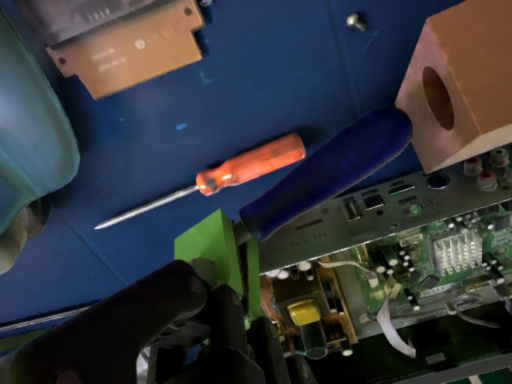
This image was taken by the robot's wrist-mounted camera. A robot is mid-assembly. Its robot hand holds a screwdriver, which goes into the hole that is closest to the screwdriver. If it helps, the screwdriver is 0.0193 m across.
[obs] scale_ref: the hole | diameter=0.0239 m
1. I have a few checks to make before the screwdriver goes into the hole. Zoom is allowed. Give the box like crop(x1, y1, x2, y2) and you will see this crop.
crop(180, 20, 490, 330)
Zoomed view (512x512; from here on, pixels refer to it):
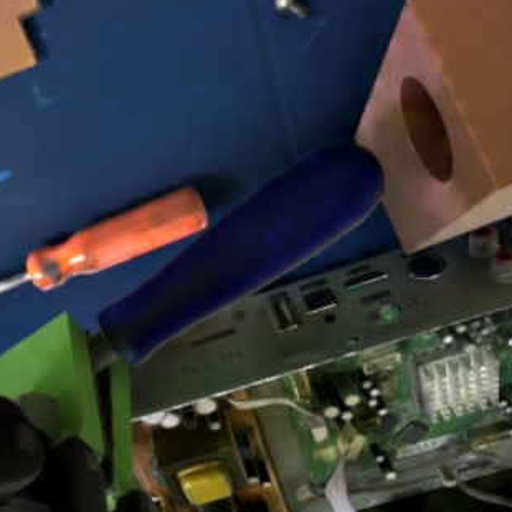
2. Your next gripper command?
Swing the screwdriver's tail end 13° toward the top of the picture, pivoting on its leading end. Move the screwdriver 1.9 mm toward the top of the picture. Then guide it straight in.
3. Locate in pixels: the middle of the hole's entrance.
(425, 130)
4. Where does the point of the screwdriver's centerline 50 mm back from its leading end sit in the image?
(183, 292)
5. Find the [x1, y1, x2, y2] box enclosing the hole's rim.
[400, 75, 453, 182]
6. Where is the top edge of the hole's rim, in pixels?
(405, 77)
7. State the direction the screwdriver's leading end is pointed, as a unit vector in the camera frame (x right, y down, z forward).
[0.81, -0.57, -0.15]
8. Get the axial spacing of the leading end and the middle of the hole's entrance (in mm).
12.0 mm
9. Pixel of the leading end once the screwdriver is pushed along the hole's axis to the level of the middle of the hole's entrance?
(428, 138)
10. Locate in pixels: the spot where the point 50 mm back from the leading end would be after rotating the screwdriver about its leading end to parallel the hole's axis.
(159, 247)
